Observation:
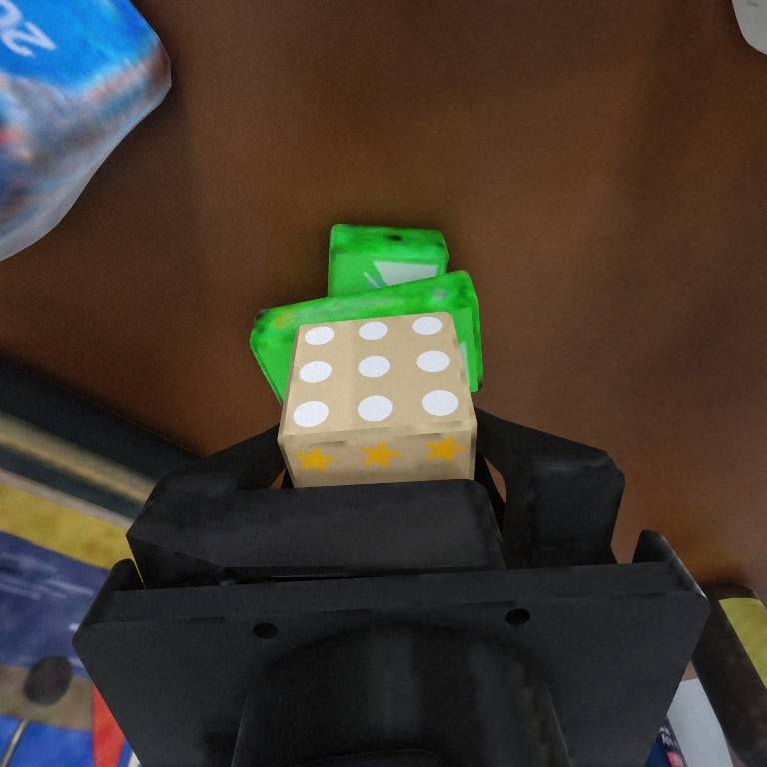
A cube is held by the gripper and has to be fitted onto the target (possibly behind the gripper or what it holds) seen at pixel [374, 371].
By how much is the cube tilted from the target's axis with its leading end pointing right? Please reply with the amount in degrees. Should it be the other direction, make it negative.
1
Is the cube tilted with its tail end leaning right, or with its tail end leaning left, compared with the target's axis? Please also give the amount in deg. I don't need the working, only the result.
left, 1°
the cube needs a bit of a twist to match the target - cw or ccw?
ccw
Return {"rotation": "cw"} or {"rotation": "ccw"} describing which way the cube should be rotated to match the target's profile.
{"rotation": "ccw"}
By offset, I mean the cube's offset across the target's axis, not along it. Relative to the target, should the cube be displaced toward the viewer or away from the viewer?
Away from the viewer
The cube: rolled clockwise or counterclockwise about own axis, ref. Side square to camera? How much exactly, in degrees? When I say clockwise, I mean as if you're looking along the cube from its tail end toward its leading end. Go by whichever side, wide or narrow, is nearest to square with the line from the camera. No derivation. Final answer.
counterclockwise, 4°
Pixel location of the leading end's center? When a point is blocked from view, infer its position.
(380, 372)
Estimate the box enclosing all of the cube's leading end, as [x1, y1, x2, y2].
[296, 308, 450, 425]
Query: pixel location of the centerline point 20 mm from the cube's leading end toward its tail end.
(381, 411)
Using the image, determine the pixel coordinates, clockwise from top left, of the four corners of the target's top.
(250, 345), (476, 302), (483, 395), (291, 428)
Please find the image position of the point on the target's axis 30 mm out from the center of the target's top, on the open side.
(377, 429)
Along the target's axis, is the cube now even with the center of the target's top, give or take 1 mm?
no
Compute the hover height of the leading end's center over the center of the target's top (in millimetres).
5 mm
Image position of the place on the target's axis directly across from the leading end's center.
(374, 380)
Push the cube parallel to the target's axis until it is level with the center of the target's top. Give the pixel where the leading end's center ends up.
(379, 364)
